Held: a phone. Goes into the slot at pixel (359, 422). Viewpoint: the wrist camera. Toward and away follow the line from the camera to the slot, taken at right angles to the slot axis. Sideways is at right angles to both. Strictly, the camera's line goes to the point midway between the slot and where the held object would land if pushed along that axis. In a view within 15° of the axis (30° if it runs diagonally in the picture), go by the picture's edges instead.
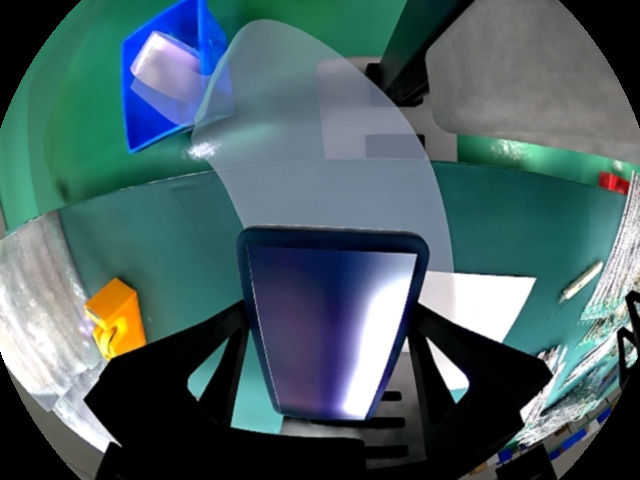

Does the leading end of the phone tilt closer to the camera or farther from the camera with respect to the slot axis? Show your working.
Leading end at (322,416)
50 mm back along its center line: (324,390)
If it were straight, that would be at (330,389)
The difference has a component of 2.6 px closer to the camera
At about 1.19 px/mm, that's 2.6 / 1.19 = 2.2 mm
Its back end leans asin(2.2 / 50) = 3° that way, so its leading end points farther from the camera
Answer: farther

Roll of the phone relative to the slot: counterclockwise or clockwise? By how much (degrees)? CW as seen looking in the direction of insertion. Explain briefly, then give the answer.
Across its leading end, its midline runs from (280,411) to (365,417)
Matched to the slot, that would run from (280,411) to (365,418)
So it's rolled about 1° counterclockwise
Answer: counterclockwise, 1°

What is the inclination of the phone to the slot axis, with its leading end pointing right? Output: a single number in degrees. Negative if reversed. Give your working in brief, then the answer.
Leading end at (322,416)
50 mm back along its center line: (324,390)
If it were straight, that would be at (330,389)
The difference has a component of 5.4 px left
At about 1.42 px/mm, that's 5.4 / 1.42 = 3.8 mm
Its back end leans asin(3.8 / 50) = 4° that way, so its leading end points right
Answer: 4

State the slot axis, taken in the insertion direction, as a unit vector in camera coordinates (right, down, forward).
[-0.10, 0.91, 0.39]

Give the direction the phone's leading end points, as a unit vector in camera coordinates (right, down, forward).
[-0.01, 0.91, 0.40]

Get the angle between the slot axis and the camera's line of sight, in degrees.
26°

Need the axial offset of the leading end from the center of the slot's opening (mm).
4.0 mm

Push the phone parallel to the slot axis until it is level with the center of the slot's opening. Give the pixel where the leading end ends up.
(322,418)

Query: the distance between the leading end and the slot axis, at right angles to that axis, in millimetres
32.7 mm
